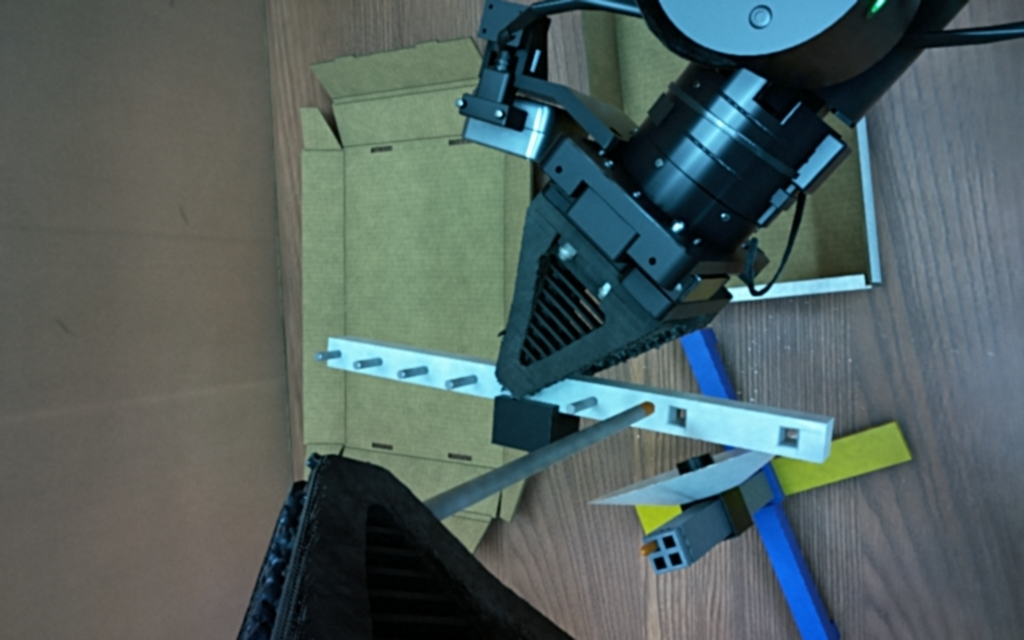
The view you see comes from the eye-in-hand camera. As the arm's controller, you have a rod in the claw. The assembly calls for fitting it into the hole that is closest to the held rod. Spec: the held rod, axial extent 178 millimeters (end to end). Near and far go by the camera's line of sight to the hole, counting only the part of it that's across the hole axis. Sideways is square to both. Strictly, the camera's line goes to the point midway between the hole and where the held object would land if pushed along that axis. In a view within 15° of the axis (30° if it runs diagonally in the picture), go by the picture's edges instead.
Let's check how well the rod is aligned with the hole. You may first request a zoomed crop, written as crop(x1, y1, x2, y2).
crop(610, 340, 710, 440)
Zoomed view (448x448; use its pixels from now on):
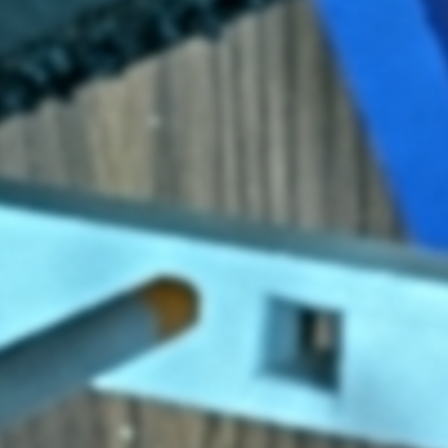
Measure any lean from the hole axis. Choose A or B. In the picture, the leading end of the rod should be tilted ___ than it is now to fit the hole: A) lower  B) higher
A
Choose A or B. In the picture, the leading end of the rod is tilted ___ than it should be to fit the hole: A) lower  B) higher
B
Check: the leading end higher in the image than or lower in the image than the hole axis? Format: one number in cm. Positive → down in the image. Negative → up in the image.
-0.68
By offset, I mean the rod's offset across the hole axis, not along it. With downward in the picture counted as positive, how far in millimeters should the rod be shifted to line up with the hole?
+6.8 mm
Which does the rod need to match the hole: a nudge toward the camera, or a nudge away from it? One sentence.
It needs a nudge toward the camera.
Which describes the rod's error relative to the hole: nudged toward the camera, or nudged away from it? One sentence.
It's nudged away from the camera.
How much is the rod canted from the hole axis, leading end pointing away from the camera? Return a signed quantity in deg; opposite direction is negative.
0
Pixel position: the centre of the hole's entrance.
(299, 344)
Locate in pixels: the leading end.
(188, 297)
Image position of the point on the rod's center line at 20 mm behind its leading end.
(99, 340)
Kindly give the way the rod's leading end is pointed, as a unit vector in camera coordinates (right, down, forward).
[0.49, -0.07, 0.87]
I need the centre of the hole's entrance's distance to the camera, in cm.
30.7 cm
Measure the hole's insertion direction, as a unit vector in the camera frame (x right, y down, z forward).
[0.50, -0.04, 0.86]
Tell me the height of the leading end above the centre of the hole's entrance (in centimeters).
1.26
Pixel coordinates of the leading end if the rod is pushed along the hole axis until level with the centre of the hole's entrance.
(241, 277)
